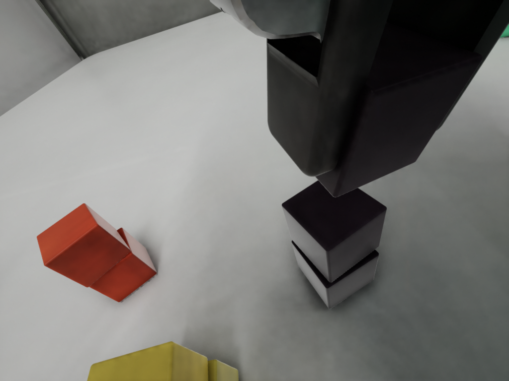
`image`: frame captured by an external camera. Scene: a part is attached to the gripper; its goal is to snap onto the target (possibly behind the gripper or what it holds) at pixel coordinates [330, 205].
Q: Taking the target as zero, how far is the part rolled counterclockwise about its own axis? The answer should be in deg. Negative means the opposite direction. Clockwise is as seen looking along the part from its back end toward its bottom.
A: -5
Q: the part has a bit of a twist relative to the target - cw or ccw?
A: cw
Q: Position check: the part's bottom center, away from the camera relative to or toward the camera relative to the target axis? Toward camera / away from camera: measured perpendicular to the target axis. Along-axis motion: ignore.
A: toward
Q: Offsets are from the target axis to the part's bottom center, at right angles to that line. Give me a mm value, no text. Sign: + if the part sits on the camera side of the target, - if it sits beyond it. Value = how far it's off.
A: 0.9
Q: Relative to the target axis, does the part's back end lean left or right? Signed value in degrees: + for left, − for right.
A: -13
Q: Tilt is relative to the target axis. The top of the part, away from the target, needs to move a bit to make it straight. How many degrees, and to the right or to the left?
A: 13° to the left
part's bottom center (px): (342, 149)
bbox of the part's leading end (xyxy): [278, 113, 416, 200]
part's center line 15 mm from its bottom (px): (359, 97)
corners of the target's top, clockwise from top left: (279, 203), (332, 169), (388, 206), (327, 251)
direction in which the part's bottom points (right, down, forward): [0.04, 0.64, 0.77]
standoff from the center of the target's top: 25.1 mm
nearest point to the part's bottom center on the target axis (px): (326, 148)
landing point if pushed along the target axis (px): (342, 207)
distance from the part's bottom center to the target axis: 4.3 mm
